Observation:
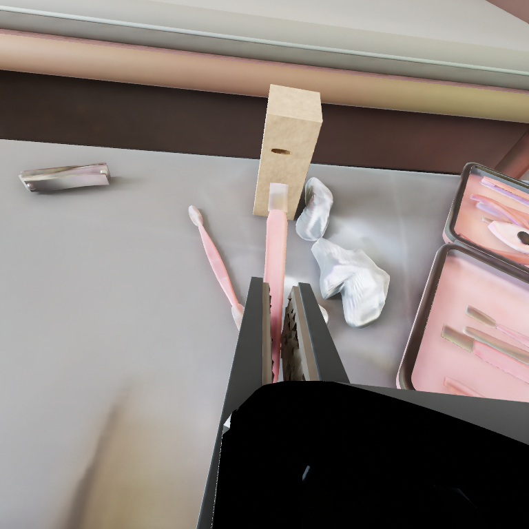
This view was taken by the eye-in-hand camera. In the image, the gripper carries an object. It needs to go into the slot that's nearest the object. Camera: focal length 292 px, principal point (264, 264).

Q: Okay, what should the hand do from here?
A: Swing the object's back end 15 degrees to the near side, pivoting on its leading end. Move the object 3 mm to the near side. Then guide it straight in.
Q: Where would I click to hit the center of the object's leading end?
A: (279, 184)
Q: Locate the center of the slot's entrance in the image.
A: (281, 151)
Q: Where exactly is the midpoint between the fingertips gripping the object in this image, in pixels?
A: (275, 312)
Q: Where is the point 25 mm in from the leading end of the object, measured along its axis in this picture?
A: (276, 232)
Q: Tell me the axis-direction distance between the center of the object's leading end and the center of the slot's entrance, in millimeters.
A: 22
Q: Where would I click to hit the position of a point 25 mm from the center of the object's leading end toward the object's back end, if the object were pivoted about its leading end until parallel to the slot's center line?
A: (276, 223)
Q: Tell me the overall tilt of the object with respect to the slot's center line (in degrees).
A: 15
